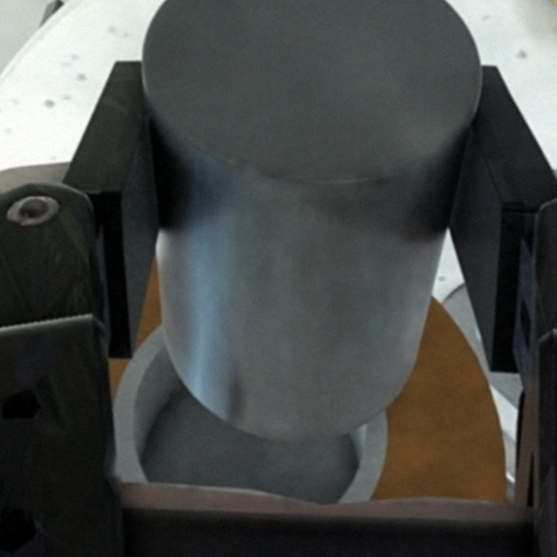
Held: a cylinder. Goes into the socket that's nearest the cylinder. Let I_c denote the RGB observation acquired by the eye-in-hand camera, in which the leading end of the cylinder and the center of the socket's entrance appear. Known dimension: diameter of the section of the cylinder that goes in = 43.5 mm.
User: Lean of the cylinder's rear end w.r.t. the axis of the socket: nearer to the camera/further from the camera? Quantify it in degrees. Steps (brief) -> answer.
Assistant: If it were straight, the cylinder would be seen about 34° from end-on
It's seen about 31° from end-on
Its rear end leans 34 - 31 = 3° nearer to the camera, so its leading end points further from the camera
Answer: Nearer, 3 deg

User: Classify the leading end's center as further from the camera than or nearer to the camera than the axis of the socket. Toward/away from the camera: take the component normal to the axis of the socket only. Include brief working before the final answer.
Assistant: Leading end at [289, 311], socket at [248, 413]
Gap along the axis ≈ 33.6 mm
Pushed straight in, it lands at [286, 418]
Its miss has a component of 3.4 px nearer to the camera
Scale that way ≈ 5.19 px/mm
Offset = 3.4 / 5.19 = 0.7 mm
Answer: Nearer

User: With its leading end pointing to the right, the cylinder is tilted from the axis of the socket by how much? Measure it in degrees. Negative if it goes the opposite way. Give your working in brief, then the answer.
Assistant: Leading end at [289, 311]
50 mm back along its center line: [304, 107]
If it were straight, that would be at [296, 93]
The difference has a component of 6.9 px to the right
At about 7.26 px/mm, that's 6.9 / 7.26 = 1.0 mm
Its rear end leans asin(1.0 / 50) = 1° that way, so its leading end points to the left
Answer: -1
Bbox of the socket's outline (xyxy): [133, 310, 365, 541]
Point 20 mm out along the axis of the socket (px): [248, 352]
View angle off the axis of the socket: 29 deg
